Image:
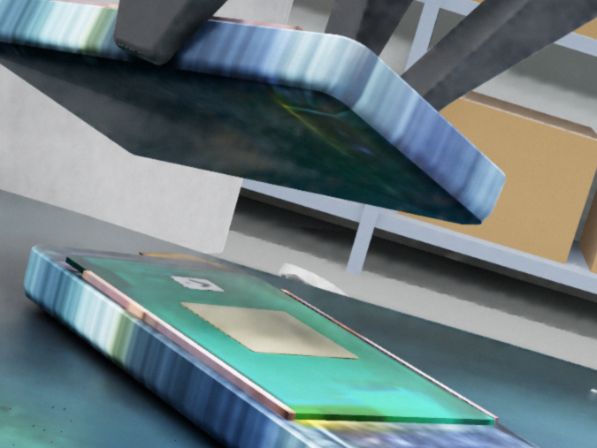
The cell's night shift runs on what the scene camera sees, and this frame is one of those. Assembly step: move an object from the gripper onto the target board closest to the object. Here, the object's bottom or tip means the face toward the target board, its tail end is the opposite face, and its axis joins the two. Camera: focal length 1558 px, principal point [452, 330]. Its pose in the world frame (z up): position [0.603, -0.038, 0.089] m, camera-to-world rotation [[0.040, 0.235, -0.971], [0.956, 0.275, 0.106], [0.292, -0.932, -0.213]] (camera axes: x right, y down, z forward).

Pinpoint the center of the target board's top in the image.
[271, 332]
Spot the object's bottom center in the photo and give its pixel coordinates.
[214, 134]
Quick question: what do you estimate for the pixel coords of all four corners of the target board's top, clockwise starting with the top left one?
[53, 251], [257, 273], [503, 419], [289, 412]
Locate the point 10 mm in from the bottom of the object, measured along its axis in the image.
[234, 91]
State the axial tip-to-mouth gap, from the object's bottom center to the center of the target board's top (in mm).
31.8
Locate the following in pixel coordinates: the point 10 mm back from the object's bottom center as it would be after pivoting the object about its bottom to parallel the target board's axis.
[226, 87]
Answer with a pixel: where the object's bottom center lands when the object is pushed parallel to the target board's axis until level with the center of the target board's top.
[174, 280]
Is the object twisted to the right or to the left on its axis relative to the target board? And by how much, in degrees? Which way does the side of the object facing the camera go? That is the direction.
5 degrees right
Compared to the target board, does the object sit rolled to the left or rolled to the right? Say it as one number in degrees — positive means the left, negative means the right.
-5
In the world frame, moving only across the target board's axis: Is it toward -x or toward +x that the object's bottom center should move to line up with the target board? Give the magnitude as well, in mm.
19.8 mm +x
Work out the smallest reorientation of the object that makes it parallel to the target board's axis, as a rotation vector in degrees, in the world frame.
[8, 22, 0]
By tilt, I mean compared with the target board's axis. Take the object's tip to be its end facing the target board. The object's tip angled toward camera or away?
toward
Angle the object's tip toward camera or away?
away
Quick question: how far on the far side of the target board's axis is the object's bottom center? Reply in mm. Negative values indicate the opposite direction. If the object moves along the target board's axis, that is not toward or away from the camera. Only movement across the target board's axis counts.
20.7
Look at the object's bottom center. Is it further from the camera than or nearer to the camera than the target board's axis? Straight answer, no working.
further
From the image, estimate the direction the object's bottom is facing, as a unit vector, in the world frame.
[0.37, -0.14, -0.92]
